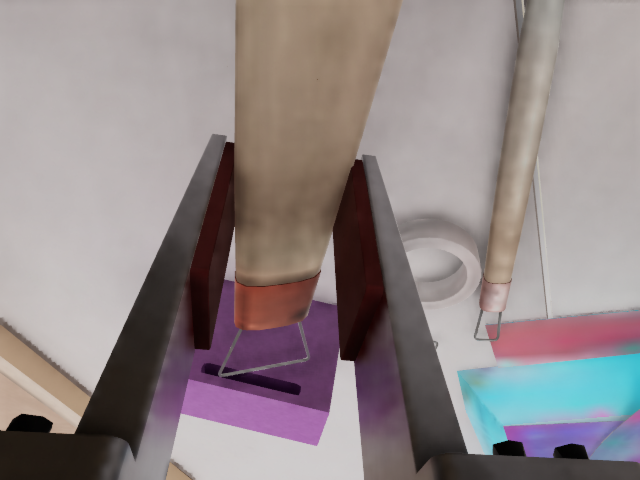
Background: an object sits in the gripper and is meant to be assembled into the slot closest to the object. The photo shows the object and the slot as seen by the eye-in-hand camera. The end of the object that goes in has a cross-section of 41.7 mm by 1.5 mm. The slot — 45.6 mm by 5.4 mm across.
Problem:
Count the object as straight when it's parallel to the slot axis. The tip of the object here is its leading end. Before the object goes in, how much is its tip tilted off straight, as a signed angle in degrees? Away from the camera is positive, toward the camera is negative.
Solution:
+9°
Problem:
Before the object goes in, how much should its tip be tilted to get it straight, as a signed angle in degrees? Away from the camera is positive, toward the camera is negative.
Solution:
-9°
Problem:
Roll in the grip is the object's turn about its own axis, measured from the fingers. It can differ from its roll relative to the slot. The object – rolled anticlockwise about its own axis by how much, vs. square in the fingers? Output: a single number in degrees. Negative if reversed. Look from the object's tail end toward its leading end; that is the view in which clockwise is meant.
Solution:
+15
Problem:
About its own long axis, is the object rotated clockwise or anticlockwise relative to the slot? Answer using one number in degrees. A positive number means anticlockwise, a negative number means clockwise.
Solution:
+26
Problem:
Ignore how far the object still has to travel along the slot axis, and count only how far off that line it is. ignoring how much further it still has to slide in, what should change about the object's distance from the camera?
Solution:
make it closer
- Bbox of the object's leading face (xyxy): [218, 359, 308, 376]
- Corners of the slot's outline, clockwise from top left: [204, 361], [302, 385], [299, 396], [199, 372]
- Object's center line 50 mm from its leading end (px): [273, 316]
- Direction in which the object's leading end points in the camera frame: [-0.16, 0.61, 0.78]
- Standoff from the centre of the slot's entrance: 2.4 mm
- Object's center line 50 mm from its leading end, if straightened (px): [273, 297]
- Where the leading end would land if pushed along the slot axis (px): [264, 370]
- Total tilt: 9°
